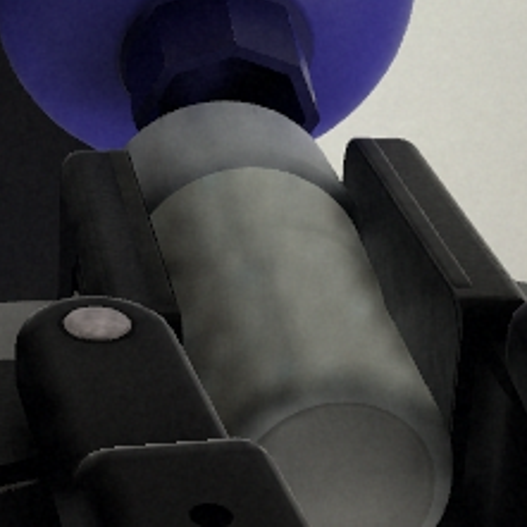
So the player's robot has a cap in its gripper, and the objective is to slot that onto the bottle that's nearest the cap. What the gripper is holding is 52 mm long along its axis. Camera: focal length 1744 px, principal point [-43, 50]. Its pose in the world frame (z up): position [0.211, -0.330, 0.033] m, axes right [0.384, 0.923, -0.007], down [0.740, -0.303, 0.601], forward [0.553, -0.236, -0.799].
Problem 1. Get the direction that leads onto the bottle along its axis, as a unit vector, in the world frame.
[0.00, 0.00, -1.00]

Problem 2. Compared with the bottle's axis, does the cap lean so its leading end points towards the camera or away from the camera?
Away

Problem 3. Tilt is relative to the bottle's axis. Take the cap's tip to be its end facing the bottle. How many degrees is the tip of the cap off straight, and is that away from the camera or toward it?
18°, away from the camera

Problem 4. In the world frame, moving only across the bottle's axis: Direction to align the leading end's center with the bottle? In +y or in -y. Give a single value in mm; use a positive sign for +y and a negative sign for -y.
3.3

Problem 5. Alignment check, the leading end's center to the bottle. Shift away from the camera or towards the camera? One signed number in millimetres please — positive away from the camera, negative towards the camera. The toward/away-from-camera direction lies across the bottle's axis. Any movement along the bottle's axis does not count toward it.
-3.5

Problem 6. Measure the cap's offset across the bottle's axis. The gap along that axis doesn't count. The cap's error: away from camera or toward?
Away from the camera.

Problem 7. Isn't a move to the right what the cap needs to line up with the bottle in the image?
Yes

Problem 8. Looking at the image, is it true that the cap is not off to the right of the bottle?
Yes

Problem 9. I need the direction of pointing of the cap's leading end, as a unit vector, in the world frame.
[0.28, -0.16, -0.95]

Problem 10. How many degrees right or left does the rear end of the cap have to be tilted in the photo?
6° left.

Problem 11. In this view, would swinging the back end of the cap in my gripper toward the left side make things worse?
No
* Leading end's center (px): [216, 213]
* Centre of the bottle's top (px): [226, 118]
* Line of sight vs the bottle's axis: 40°
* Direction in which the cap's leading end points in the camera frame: [-0.03, -0.32, 0.95]
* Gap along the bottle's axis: 10.5 mm
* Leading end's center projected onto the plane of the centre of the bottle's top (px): [205, 147]
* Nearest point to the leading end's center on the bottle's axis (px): [238, 184]
